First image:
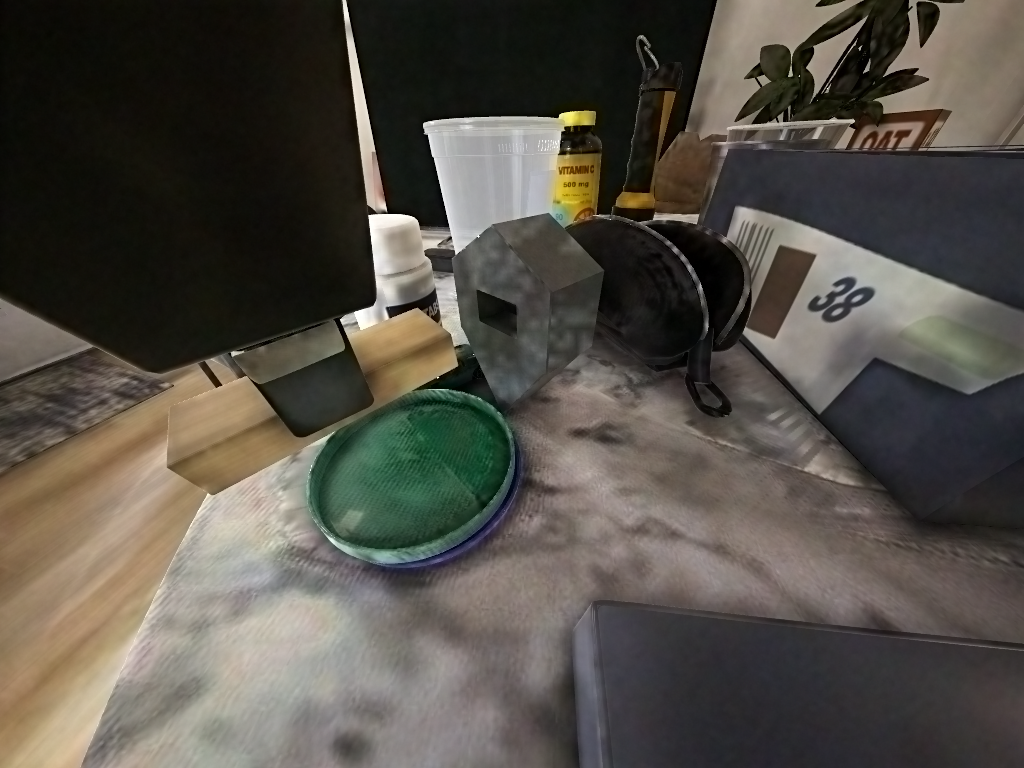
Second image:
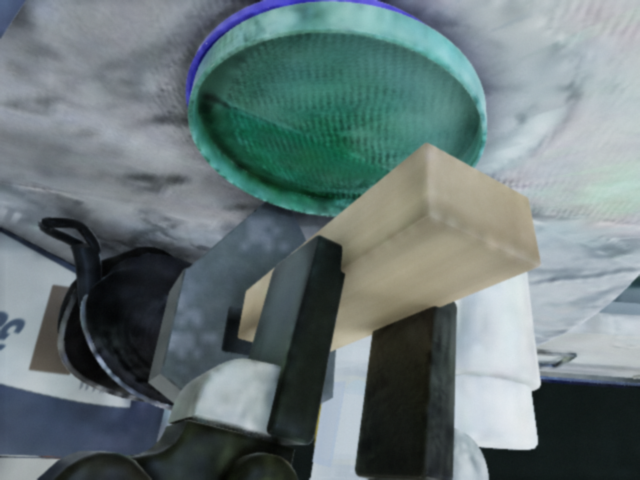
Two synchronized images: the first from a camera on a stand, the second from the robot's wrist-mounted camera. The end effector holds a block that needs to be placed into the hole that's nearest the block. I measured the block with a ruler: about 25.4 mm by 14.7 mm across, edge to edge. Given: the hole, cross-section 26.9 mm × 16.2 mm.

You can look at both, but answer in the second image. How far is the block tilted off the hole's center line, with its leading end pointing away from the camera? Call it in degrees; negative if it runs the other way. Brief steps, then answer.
If it were straight, the block would be seen about 24° from end-on
It's seen about 31° from end-on
Its tail end leans 31 - 24 = 7° away from the camera, so its leading end points toward the camera
Answer: -7
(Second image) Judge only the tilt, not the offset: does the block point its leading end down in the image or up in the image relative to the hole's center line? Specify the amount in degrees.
down, 2°
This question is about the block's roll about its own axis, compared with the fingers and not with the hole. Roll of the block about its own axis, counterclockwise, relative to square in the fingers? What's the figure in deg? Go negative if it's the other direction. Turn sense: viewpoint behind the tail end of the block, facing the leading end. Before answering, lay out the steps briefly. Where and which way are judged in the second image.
Across its leading end, its midline runs from (277, 349) to (283, 301)
Square in the fingers, that would run from (275, 348) to (285, 302)
So it's rolled about 5° counterclockwise
Answer: 5
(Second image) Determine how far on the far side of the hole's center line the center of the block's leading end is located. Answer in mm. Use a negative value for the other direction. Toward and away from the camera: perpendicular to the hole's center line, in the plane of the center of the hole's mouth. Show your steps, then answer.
The second image: leading end at (280, 324), hole at (260, 334)
The first image: leading end at (437, 336), hole at (496, 313)
Let g be the gap along the axis, d the offset away from the second image's camera, and s the offset downward in the second image
s ≈ 0.2 mm
In the second image it looks 6.4 mm out along the axis: 0.37 g + 0.93 d = 6.4
In the first image it looks 23.7 mm out along the axis: 0.81 g + 0.58 d + 0.05 s = 23.7
Solving: g = 34.0 mm, d = -6.6 mm
Answer: -6.6
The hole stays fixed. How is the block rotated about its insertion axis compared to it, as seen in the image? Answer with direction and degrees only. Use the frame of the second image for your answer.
clockwise 3 degrees
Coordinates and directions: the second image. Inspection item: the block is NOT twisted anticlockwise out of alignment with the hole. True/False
True
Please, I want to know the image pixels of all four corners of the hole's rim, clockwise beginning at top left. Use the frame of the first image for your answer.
(476, 289), (516, 305), (517, 339), (479, 320)
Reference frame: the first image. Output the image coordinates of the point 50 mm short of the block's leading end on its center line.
(295, 401)
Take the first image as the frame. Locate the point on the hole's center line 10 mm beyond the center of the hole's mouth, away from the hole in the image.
(479, 321)
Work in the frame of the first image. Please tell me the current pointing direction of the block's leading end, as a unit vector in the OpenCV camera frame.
[0.77, -0.47, 0.43]
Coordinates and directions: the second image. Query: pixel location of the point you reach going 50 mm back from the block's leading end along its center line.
(386, 263)
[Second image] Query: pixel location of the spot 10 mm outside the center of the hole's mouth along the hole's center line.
(270, 329)
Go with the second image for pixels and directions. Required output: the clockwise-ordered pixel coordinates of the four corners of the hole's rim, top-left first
(229, 305), (296, 319), (292, 362), (221, 350)
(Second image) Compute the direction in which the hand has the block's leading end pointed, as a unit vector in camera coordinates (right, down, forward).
[-0.51, 0.41, 0.76]
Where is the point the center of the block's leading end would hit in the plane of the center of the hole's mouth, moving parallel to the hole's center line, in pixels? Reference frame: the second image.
(246, 342)
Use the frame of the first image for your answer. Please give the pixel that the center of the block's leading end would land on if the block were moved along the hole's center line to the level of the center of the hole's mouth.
(503, 309)
